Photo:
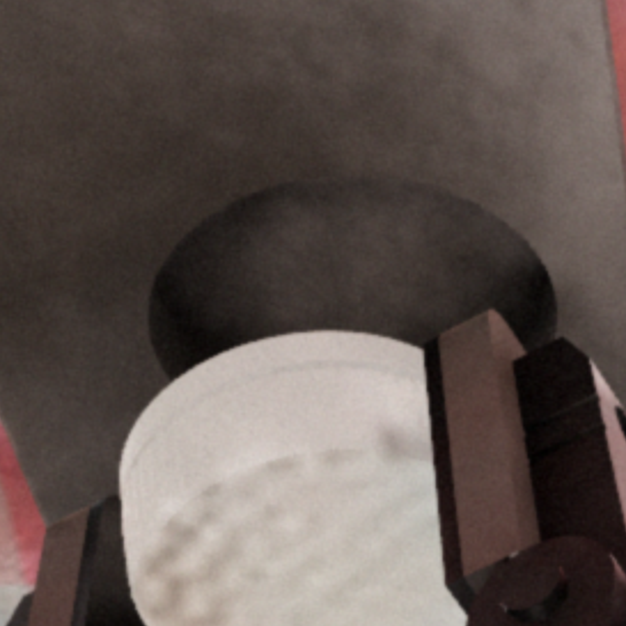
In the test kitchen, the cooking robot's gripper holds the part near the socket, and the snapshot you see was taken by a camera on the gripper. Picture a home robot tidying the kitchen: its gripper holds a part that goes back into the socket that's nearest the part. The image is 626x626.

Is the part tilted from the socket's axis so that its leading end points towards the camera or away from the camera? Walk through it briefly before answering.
Leading end at [308, 465]
10 mm back along its center line: [321, 547]
If it were straight, that would be at [307, 551]
The difference has a component of 2.7 px towards the camera
At about 6.84 px/mm, that's 2.7 / 6.84 = 0.4 mm
Its tail end leans asin(0.4 / 10) = 2° that way, so its leading end points away from the camera
=> away

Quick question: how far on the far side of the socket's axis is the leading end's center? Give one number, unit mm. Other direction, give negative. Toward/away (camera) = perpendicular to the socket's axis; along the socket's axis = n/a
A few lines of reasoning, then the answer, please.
Leading end at [308, 465], socket at [351, 324]
Gap along the axis ≈ 14.7 mm
Pushed straight in, it lands at [308, 349]
Its miss has a component of 25.3 px away from the camera
Scale that way ≈ 6.92 px/mm
Offset = 25.3 / 6.92 = 3.7 mm
=> 3.7

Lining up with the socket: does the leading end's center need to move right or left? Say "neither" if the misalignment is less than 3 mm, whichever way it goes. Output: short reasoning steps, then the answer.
Leading end at [308, 465], socket at [351, 324]
Gap along the axis ≈ 14.7 mm
Pushed straight in, it lands at [308, 349]
Its miss has a component of 43.1 px left
Scale that way ≈ 10.15 px/mm
Offset = 43.1 / 10.15 = 4.2 mm
=> right

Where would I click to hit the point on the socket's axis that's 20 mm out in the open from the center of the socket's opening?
[354, 485]

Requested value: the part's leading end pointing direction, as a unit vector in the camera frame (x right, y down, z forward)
[-0.07, -0.62, 0.78]

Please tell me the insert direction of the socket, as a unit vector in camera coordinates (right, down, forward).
[0.05, -0.66, 0.75]
